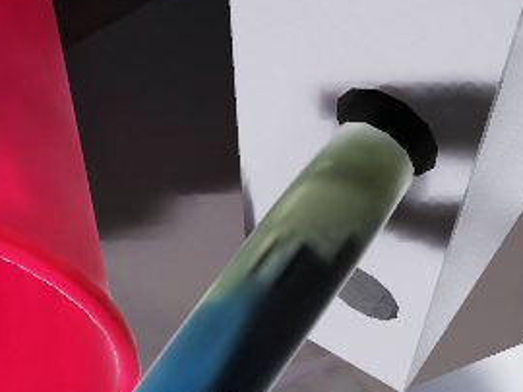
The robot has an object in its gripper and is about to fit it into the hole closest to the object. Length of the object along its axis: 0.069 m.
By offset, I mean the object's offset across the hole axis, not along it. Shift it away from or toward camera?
Away

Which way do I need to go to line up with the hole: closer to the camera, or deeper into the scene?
Deeper into the scene.

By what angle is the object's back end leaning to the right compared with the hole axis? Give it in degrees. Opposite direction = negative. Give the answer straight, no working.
0

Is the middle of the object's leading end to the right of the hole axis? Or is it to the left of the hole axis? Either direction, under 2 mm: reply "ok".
ok

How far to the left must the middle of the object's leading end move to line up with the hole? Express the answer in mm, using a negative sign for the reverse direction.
0.4

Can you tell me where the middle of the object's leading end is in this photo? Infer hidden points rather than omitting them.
(373, 155)

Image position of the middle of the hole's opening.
(385, 133)

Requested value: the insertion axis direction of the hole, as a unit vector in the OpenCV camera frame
[0.56, -0.77, 0.30]

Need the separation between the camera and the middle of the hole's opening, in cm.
11.0 cm

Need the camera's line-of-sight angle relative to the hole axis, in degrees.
55°

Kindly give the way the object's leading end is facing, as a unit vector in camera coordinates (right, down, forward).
[0.56, -0.77, 0.31]

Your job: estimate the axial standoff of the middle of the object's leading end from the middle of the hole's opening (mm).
6.7 mm

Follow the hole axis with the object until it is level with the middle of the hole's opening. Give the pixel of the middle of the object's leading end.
(406, 111)
